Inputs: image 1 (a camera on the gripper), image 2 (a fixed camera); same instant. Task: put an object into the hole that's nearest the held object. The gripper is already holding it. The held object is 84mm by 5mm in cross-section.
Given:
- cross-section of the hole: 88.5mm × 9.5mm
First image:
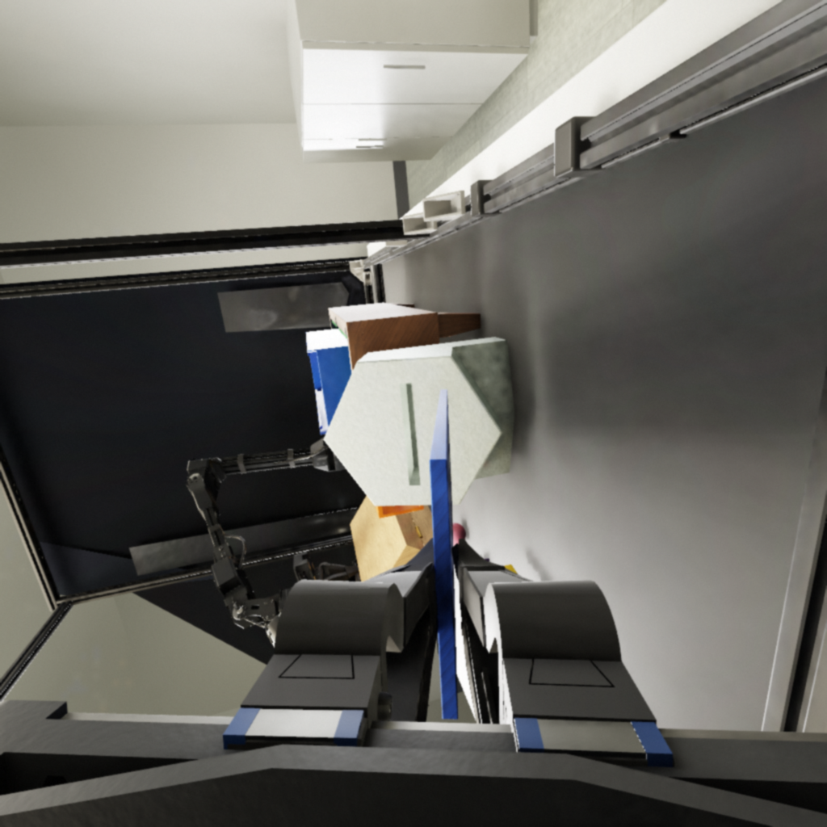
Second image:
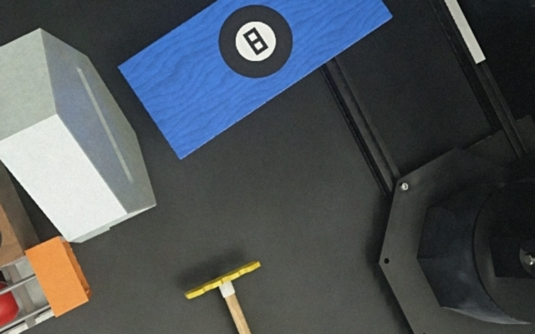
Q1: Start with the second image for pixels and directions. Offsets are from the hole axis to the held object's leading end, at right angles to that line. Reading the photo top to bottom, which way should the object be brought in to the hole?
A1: Toward the top
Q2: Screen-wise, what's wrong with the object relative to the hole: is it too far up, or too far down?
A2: It's too far down on the screen.
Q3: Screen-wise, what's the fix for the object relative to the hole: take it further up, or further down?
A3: Take it further up on the screen.
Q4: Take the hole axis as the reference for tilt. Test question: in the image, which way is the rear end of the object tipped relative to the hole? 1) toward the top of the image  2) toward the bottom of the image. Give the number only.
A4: 1
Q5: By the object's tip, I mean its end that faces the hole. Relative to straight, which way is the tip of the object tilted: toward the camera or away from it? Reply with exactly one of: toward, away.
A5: toward
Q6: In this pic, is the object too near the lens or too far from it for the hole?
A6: Too far
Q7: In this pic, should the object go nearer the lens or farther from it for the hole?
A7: Nearer
